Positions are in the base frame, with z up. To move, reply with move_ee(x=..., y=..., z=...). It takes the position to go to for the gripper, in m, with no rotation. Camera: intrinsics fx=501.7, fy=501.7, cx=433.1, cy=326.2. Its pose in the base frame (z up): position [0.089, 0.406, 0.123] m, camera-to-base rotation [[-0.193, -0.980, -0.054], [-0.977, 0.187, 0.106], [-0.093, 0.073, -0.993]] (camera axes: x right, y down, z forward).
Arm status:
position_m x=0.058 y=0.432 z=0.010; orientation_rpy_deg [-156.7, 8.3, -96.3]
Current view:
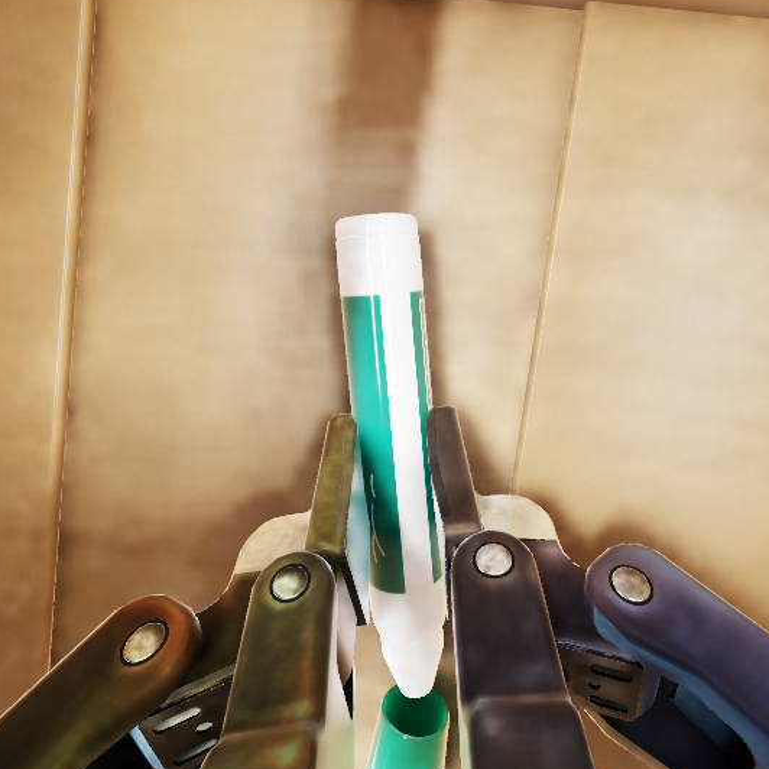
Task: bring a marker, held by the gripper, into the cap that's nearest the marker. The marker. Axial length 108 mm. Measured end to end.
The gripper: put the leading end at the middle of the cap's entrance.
move_ee(x=0.053, y=0.433, z=0.012)
